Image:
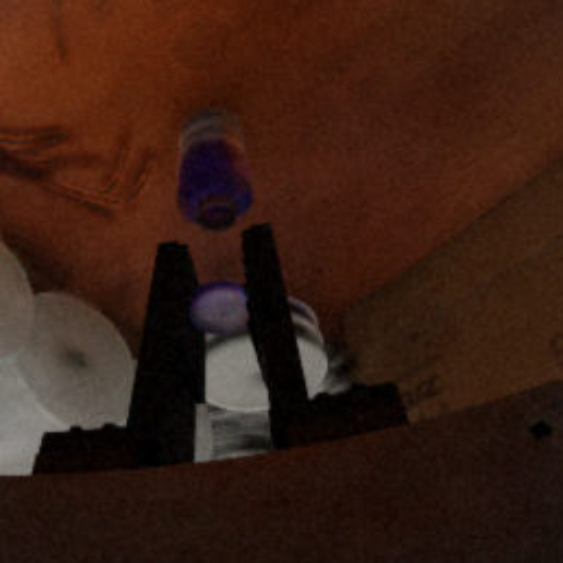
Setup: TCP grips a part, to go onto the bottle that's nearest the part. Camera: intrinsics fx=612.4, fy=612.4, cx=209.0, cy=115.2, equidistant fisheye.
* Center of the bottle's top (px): [216, 217]
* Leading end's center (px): [220, 300]
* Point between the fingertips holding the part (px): [223, 270]
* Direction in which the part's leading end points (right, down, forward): [0.01, -0.33, 0.94]
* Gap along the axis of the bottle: 29.7 mm
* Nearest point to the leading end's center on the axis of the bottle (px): [221, 285]
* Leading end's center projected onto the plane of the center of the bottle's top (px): [215, 232]
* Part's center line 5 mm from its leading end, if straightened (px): [221, 313]

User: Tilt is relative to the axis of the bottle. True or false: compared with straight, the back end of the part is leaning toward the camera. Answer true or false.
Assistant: true

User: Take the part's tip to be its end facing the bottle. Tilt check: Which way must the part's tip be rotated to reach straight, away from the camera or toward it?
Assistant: The tip must be rotated 13° toward the camera.

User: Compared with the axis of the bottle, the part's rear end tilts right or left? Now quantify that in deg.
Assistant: 2° left

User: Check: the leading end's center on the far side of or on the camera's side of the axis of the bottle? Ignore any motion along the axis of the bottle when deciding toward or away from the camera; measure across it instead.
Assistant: Far side

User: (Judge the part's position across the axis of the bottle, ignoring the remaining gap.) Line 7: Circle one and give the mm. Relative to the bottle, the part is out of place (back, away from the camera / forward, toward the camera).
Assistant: Back, away from the camera, 6.5 mm
